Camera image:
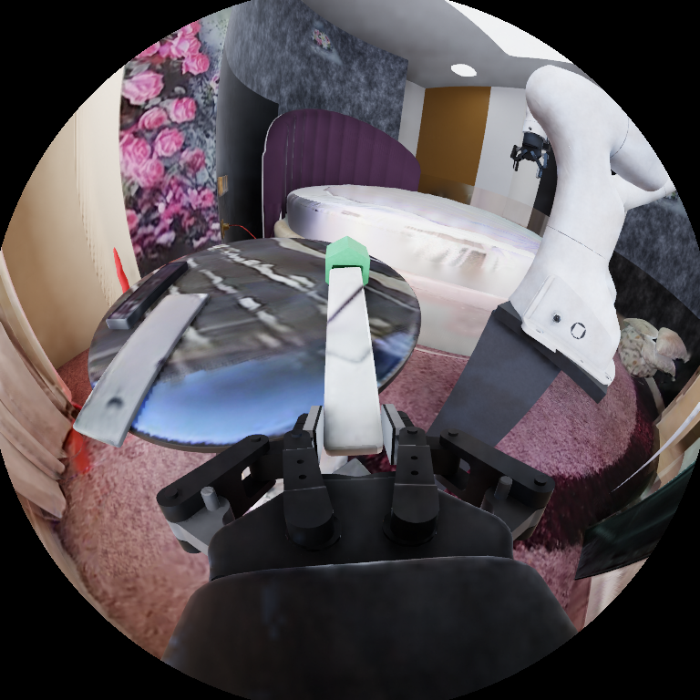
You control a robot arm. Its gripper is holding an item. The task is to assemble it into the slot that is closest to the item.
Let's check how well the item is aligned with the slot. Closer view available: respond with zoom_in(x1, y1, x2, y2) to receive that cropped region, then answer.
zoom_in(300, 240, 400, 340)
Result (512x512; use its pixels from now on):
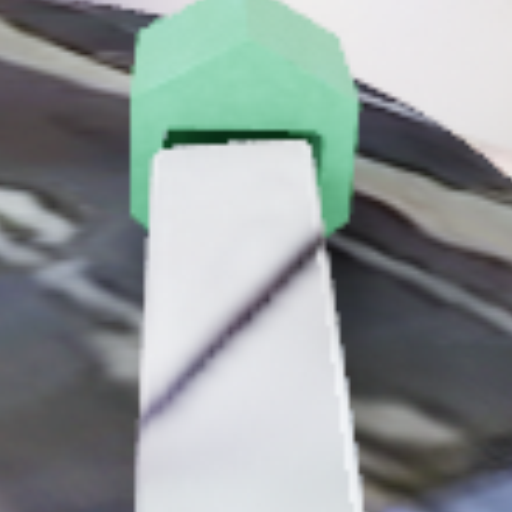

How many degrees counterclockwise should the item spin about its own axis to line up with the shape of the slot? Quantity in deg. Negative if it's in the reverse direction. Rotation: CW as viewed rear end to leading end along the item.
-5.7

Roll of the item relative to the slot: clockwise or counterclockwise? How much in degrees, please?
Counterclockwise, 5.7 degrees

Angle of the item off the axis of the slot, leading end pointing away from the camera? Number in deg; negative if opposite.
-5.4

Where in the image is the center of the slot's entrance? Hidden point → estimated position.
(242, 159)

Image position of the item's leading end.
(232, 165)

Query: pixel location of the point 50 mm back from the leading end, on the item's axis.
(238, 285)

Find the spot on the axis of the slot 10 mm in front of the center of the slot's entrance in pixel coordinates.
(244, 176)

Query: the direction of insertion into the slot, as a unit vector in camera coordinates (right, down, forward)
[-0.04, -0.66, 0.75]

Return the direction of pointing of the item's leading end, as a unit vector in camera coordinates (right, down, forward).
[-0.04, -0.73, 0.68]

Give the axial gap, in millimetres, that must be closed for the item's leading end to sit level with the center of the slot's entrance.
Unclear from this far: about 0 to 18 mm. A closer look would settle it.

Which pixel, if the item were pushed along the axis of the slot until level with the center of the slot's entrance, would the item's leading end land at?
(232, 159)

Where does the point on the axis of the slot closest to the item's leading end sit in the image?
(243, 165)

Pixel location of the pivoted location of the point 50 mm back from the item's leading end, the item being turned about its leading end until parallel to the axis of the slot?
(238, 265)
